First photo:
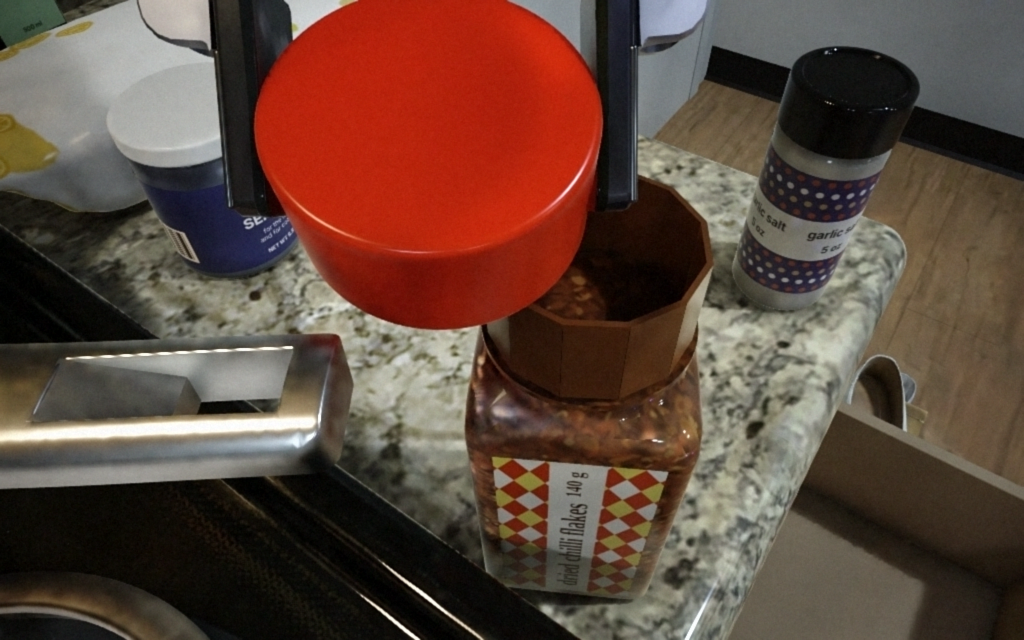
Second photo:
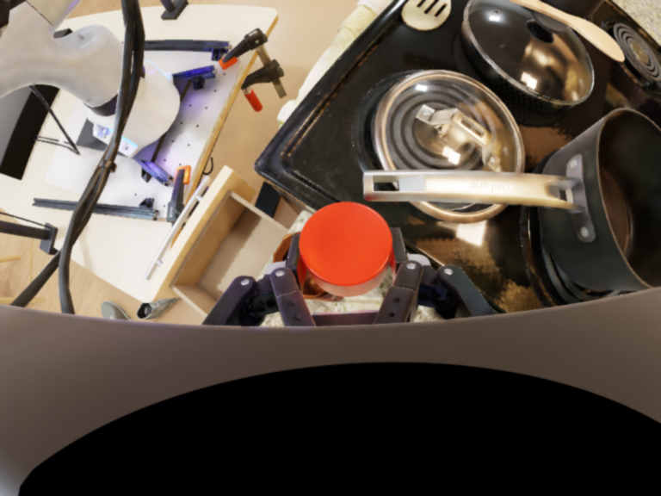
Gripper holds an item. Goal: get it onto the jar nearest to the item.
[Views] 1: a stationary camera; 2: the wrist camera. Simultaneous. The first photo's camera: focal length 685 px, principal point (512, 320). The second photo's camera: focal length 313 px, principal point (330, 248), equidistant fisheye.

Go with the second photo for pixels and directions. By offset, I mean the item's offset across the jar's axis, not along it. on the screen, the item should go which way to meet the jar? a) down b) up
a
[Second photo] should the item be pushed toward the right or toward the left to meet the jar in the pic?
toward the left
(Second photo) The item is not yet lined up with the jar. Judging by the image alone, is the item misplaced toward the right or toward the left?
Toward the right
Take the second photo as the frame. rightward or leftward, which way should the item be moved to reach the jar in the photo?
leftward
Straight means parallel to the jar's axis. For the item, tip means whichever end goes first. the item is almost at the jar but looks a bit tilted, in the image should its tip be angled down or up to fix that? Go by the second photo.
its tip should be angled up.
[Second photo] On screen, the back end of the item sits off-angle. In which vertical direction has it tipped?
Up
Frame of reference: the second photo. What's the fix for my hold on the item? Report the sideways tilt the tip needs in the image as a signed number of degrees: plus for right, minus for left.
-2.2°
